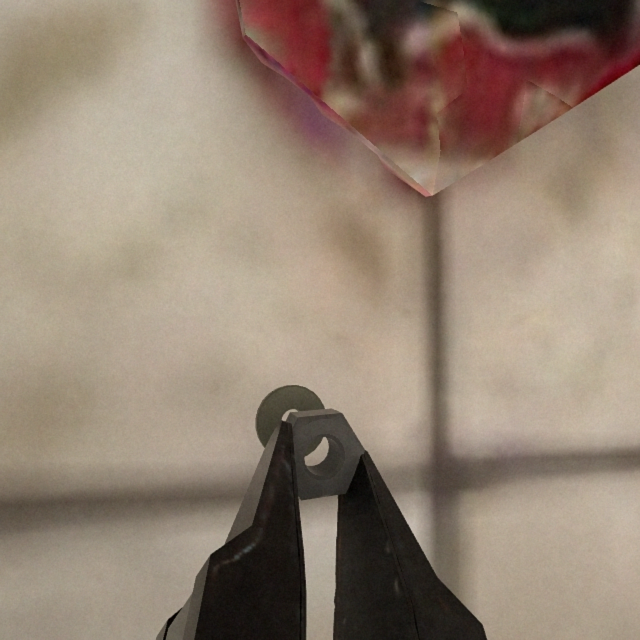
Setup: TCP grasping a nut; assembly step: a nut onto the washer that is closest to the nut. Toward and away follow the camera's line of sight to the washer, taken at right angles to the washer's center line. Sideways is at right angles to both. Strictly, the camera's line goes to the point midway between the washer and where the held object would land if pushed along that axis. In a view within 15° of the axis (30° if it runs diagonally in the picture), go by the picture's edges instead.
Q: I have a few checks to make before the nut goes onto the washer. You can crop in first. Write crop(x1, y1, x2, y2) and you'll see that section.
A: crop(210, 360, 430, 580)
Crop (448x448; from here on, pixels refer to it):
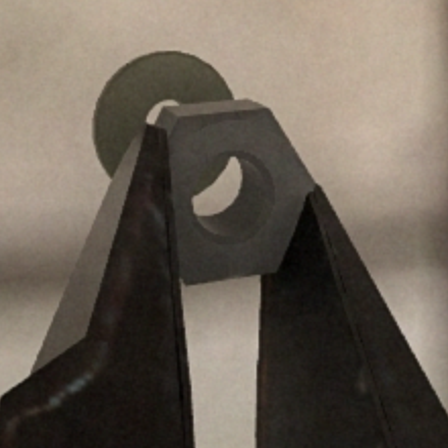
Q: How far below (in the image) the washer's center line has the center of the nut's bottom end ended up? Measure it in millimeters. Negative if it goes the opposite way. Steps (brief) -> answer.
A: Leading end at (206, 178), washer at (169, 126)
Gap along the axis ≈ 7.9 mm
Pushed straight on, it lands at (181, 169)
Its miss has a component of 37.7 px toward the bottom of the picture
Scale that way ≈ 9.71 px/mm
Offset = 37.7 / 9.71 = 3.9 mm
Final answer: +3.9
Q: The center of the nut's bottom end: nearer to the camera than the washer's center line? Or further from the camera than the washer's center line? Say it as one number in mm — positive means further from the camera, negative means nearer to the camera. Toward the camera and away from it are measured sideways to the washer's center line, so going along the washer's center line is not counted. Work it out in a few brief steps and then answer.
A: Leading end at (206, 178), washer at (169, 126)
Gap along the axis ≈ 7.9 mm
Pushed straight on, it lands at (181, 169)
Its miss has a component of 23.0 px further from the camera
Scale that way ≈ 8.93 px/mm
Offset = 23.0 / 8.93 = 2.6 mm
Final answer: +2.6
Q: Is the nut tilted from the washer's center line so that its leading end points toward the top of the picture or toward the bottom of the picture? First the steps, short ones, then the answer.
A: Leading end at (206, 178)
10 mm back along its center line: (238, 203)
If it were straight, that would be at (244, 191)
The difference has a component of 12.4 px toward the bottom of the picture
At about 11.84 px/mm, that's 12.4 / 11.84 = 1.0 mm
Its back end leans asin(1.0 / 10) = 6° that way, so its leading end points toward the top of the picture
Final answer: Up
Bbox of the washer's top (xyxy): [96, 50, 239, 203]
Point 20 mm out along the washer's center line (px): (239, 142)
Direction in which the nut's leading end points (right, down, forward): [-0.30, 0.05, 0.95]
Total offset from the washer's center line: 4.7 mm
